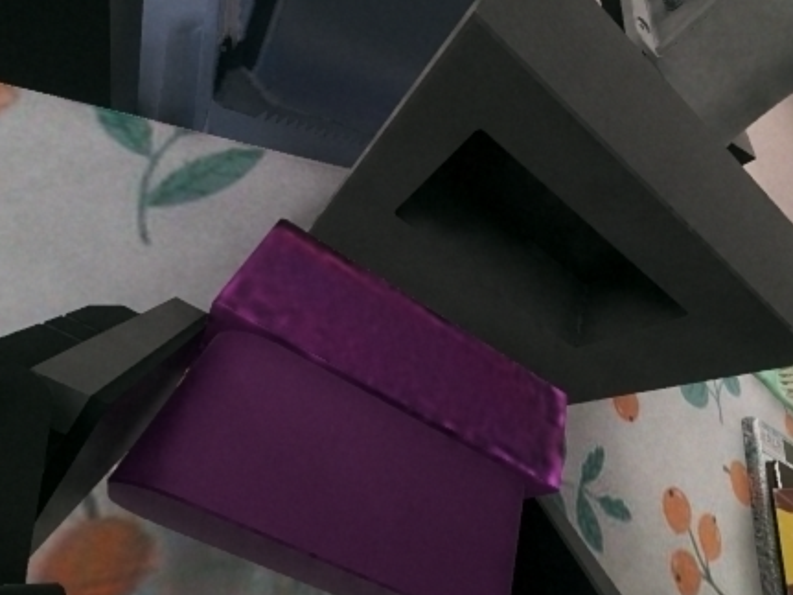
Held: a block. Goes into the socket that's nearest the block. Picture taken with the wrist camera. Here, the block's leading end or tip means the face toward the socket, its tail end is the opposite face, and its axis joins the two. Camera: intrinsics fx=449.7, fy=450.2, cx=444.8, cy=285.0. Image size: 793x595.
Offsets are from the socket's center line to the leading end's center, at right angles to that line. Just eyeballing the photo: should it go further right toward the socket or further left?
It should go further right.
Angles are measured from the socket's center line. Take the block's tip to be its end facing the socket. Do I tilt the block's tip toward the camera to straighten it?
Yes.
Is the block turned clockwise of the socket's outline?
No.
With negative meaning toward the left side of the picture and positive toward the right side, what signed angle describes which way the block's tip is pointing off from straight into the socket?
-3°
